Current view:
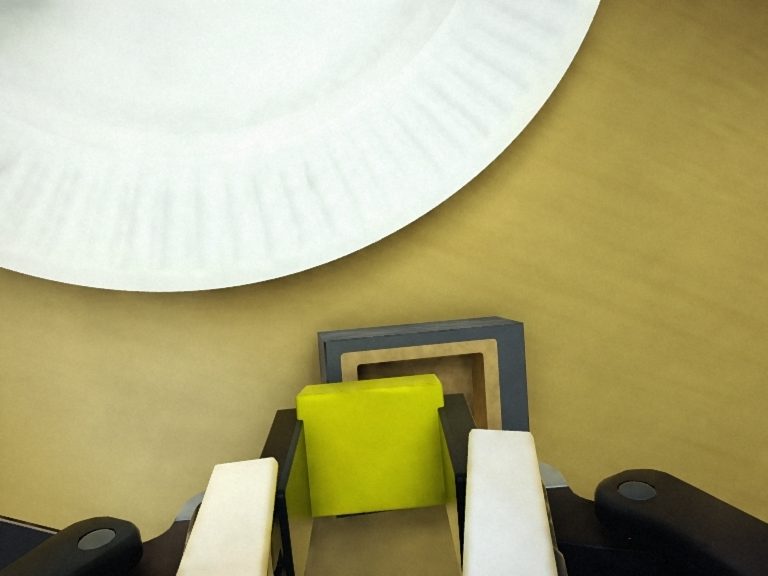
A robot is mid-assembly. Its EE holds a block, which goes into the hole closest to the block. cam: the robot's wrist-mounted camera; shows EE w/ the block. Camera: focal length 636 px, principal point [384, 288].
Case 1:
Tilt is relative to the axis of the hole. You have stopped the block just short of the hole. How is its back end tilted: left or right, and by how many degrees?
Left, 10°

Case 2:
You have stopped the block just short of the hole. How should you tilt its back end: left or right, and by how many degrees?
Right, 10°

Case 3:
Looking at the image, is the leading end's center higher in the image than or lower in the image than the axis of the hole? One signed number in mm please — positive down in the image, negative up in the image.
4

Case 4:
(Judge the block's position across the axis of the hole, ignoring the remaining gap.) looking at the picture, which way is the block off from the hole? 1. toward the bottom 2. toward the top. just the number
1

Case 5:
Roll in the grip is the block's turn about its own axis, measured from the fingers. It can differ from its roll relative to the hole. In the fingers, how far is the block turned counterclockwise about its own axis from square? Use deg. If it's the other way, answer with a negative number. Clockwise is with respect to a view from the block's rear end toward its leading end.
0

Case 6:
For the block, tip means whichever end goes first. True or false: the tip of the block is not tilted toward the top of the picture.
True

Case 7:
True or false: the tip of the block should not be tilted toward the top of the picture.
False

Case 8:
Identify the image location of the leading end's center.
[375, 433]

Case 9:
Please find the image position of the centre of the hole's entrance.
[424, 411]

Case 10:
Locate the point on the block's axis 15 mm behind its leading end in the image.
[374, 448]

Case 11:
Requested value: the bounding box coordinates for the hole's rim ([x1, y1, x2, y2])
[356, 352, 489, 472]

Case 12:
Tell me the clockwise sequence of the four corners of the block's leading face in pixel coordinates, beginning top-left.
[304, 385], [435, 373], [446, 482], [314, 494]

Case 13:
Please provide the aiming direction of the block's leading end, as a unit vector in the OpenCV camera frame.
[0.00, 0.02, 1.00]

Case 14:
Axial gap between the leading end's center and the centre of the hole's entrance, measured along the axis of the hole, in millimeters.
4 mm

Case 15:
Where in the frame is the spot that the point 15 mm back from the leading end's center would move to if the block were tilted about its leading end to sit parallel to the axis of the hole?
[386, 452]

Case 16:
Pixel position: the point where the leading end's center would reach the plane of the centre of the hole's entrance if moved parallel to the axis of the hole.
[372, 429]

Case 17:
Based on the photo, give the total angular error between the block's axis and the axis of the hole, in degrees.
11 deg
